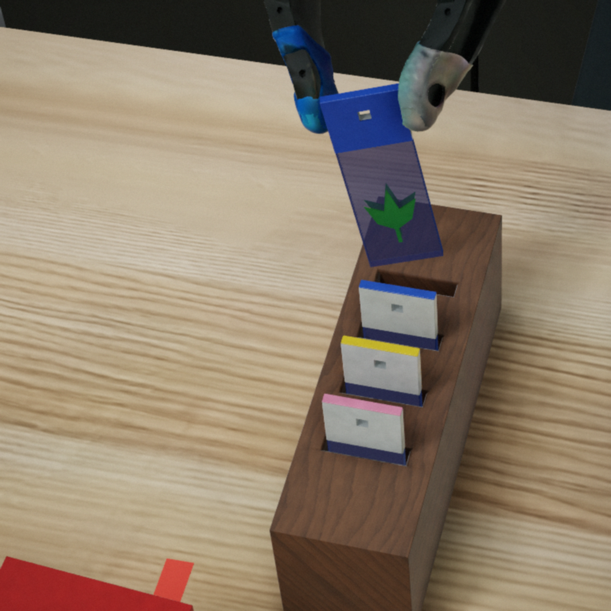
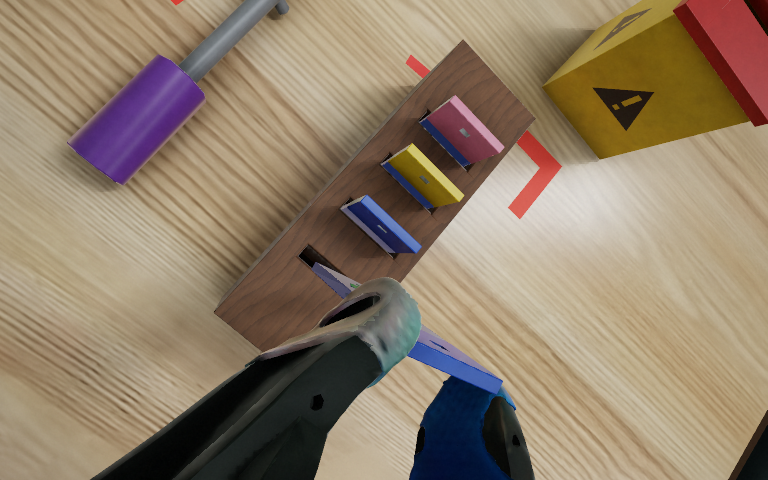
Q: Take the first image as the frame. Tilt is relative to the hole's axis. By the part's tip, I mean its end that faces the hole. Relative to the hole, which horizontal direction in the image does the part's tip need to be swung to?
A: Left

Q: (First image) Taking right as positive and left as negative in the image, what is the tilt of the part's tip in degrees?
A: 9.3°

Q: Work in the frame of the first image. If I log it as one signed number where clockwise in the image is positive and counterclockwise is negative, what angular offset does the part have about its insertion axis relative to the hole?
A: -14.8°

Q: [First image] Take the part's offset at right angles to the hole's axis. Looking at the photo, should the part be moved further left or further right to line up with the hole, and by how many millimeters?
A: Further right, 2.9 mm

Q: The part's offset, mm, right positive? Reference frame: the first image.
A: -2.9 mm

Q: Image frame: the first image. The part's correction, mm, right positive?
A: 2.9 mm

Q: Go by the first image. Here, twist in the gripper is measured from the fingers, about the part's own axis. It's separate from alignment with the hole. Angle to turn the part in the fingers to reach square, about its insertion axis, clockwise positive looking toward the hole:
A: +14.9°

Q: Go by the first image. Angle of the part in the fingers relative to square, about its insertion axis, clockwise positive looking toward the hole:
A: -14.9°

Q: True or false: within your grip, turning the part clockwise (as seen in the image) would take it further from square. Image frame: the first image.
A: False

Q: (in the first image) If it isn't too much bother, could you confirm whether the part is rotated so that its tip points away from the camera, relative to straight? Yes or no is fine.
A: No
